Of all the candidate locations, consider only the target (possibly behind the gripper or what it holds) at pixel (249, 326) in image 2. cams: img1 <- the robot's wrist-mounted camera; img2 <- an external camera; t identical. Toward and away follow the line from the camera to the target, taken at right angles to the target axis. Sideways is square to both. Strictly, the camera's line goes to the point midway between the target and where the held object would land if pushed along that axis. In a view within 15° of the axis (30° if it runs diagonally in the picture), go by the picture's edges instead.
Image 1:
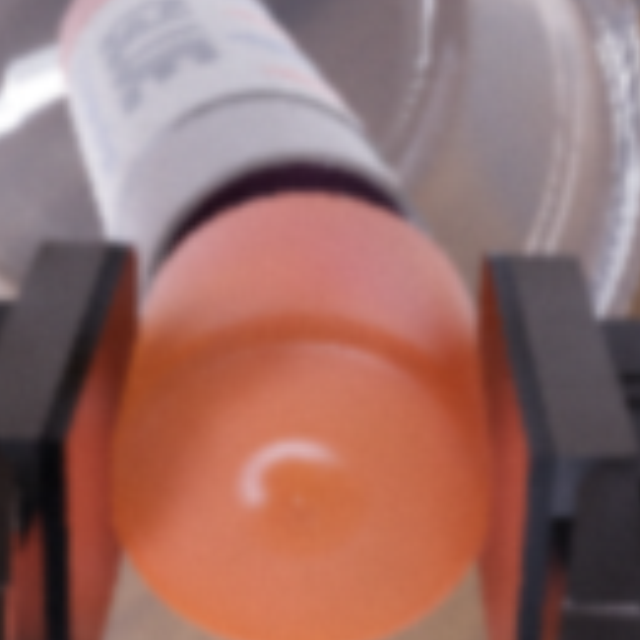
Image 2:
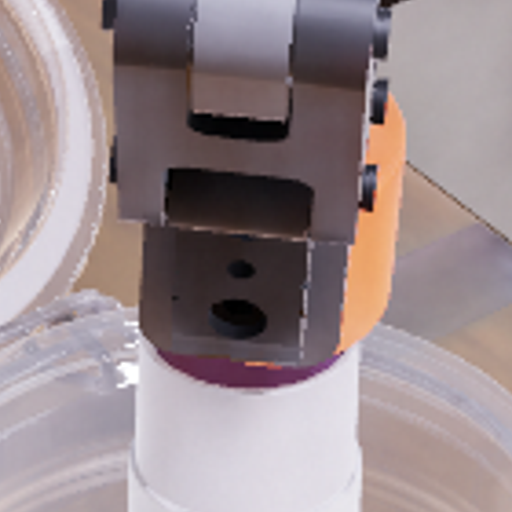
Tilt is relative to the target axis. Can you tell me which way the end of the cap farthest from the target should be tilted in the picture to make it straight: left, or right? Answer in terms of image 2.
Left
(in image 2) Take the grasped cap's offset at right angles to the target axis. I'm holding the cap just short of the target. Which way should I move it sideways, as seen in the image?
Left.
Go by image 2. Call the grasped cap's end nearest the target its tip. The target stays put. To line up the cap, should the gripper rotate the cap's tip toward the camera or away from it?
Rotate the tip 12° toward the camera.
